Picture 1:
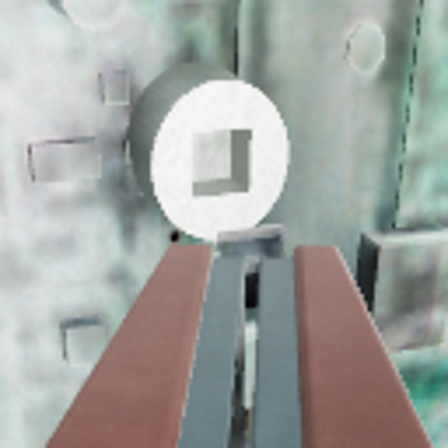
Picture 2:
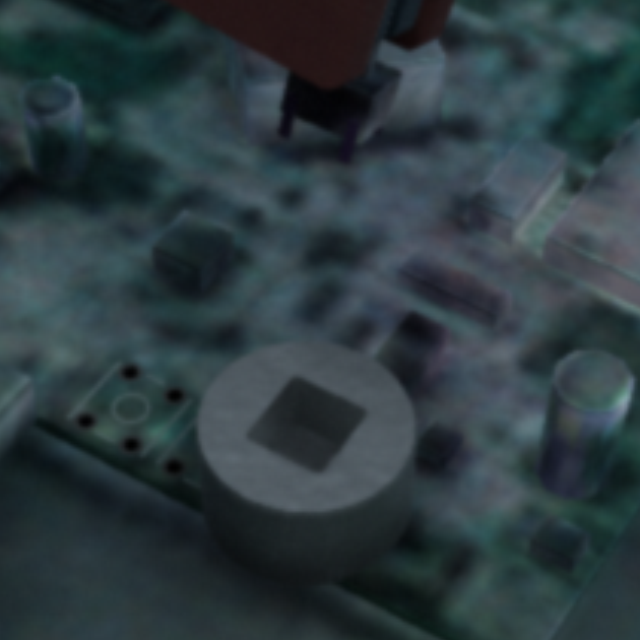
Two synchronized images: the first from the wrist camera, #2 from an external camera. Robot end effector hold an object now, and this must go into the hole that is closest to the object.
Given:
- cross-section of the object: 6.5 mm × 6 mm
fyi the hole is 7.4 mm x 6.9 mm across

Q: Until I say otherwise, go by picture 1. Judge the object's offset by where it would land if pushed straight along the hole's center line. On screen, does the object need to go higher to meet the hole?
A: Yes

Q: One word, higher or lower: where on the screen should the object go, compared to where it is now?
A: higher

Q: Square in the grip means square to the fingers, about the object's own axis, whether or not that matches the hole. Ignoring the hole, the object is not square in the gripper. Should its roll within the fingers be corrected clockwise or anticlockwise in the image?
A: Clockwise

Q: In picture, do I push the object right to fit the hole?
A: Yes

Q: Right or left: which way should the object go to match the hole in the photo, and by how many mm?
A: Right, 6 mm

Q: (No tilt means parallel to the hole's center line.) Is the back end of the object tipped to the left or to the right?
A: left

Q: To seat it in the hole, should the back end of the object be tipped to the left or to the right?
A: right

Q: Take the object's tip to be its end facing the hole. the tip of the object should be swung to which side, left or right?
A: left

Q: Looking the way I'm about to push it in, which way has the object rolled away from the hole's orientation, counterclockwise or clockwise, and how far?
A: Counterclockwise, 8°.

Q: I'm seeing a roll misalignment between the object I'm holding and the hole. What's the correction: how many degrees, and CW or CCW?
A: 8° CW
